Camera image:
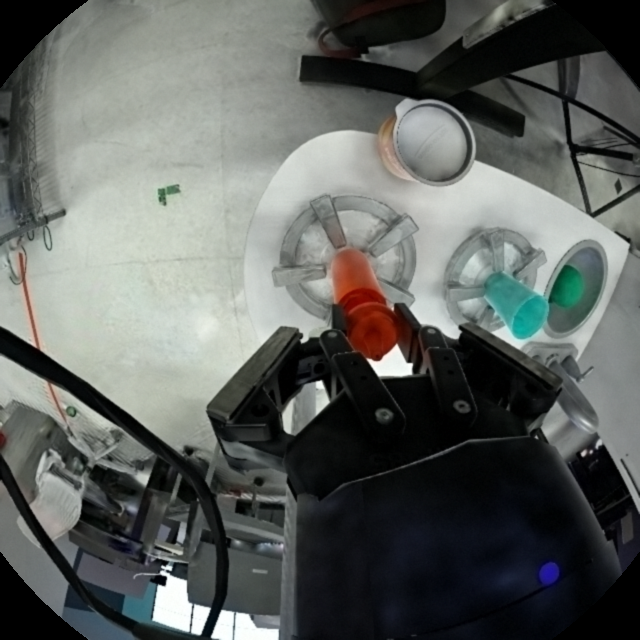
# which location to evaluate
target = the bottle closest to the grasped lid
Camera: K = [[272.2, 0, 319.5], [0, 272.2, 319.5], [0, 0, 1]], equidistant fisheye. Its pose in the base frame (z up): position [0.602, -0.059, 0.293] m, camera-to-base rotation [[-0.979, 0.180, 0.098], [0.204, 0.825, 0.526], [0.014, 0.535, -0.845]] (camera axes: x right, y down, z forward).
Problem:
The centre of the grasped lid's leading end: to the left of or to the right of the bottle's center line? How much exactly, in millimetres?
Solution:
2.2 mm right

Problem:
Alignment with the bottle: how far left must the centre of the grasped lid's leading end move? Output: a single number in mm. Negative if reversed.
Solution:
+2.2

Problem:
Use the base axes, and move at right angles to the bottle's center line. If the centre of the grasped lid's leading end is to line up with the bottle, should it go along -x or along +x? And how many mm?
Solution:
2.2 mm +x

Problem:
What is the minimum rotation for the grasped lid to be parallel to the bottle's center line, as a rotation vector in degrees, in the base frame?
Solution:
[-9, 0, 0]

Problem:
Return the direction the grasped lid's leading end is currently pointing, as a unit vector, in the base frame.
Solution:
[0.00, 0.16, -0.99]

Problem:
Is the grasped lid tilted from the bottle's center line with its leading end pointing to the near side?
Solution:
no

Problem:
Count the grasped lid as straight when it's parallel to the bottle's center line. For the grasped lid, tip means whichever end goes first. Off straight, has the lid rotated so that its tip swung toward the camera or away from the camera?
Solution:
Away from the camera
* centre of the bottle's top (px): [362, 314]
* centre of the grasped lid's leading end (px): [370, 329]
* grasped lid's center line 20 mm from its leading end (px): [375, 345]
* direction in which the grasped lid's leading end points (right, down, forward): [0.02, -0.39, 0.92]
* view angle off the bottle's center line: 33°
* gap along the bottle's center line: 18.1 mm
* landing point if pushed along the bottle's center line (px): [365, 313]
